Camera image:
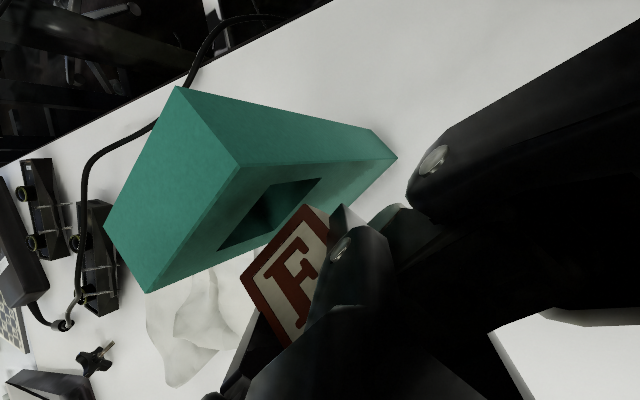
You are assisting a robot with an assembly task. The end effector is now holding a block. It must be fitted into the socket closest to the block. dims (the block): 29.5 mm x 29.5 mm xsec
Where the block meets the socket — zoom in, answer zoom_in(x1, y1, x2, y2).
zoom_in(160, 130, 370, 340)
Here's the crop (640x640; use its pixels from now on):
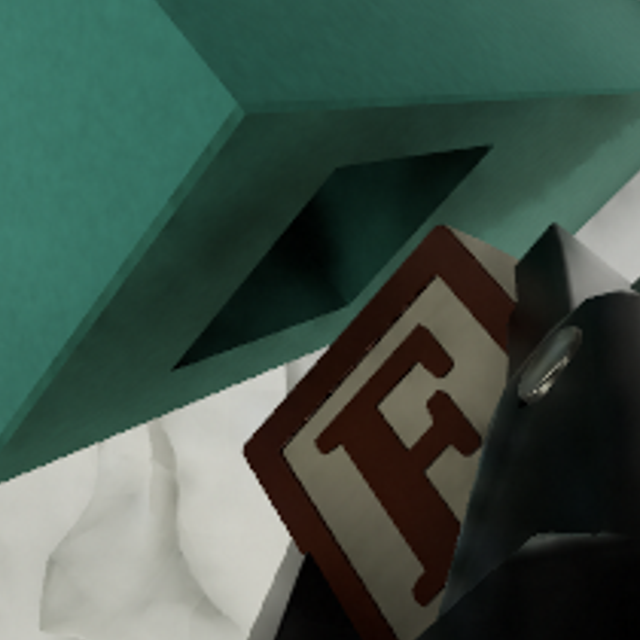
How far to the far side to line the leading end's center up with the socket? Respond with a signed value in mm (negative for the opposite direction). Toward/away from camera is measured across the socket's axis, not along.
-0.1
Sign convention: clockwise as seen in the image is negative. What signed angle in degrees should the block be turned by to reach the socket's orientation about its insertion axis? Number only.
15
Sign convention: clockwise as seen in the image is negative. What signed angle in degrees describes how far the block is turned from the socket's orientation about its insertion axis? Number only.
-15
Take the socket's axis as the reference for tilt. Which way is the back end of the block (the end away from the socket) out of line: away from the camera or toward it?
Toward it
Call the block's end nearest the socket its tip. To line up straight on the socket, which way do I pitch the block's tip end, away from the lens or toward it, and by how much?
Toward the lens, 19°
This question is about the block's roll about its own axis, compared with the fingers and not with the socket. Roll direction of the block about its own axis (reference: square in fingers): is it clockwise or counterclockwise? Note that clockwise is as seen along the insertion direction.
clockwise
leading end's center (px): (421, 357)
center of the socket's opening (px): (343, 250)
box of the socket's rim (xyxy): [169, 143, 496, 372]
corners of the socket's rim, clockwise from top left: (336, 167), (496, 143), (348, 306), (169, 372)
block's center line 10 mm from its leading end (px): (476, 427)
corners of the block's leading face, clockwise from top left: (439, 218), (570, 282), (408, 460), (237, 449)
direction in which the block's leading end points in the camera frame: [-0.59, -0.62, 0.52]
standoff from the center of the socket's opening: 14.5 mm
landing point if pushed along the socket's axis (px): (339, 254)
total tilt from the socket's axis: 19°
